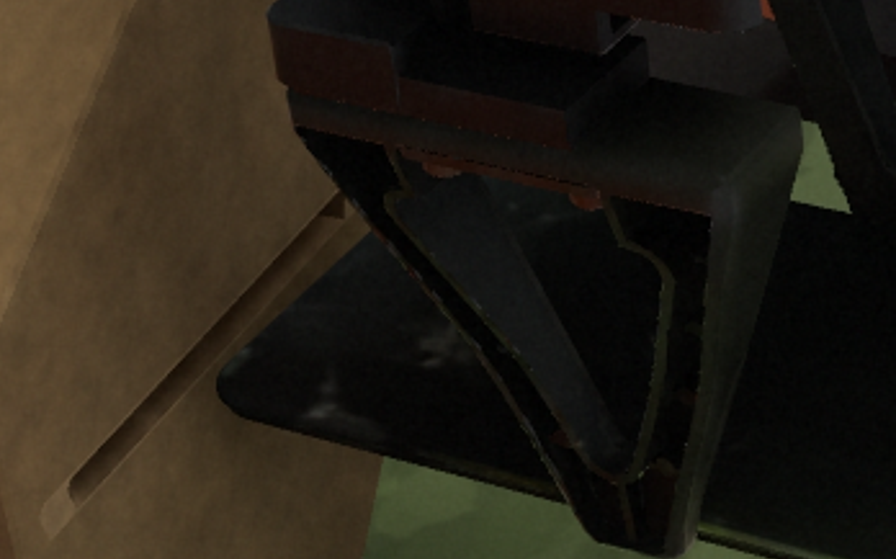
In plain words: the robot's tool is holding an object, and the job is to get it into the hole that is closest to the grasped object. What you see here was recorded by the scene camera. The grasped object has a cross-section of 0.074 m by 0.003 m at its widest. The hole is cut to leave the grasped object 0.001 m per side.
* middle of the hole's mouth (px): [212, 343]
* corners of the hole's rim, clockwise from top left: [341, 187], [346, 216], [72, 513], [66, 483]
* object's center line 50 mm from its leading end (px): [640, 336]
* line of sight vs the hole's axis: 60 deg
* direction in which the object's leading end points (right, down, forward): [-0.81, -0.21, 0.55]
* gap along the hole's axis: 3 mm
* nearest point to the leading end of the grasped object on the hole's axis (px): [229, 347]
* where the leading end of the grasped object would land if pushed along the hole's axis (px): [323, 261]
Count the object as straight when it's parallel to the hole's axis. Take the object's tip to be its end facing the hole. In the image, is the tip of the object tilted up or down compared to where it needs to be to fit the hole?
up
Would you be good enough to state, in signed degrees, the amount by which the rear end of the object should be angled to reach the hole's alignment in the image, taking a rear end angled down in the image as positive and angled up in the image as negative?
-3°
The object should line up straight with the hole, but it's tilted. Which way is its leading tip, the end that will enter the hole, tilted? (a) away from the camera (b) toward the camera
a
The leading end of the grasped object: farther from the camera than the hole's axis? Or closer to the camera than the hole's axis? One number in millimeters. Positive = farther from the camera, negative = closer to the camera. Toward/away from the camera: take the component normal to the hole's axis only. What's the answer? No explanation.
27
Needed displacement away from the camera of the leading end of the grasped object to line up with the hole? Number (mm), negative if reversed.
-27
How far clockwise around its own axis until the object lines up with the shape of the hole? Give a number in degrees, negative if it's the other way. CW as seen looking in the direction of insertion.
0
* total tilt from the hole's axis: 5 deg
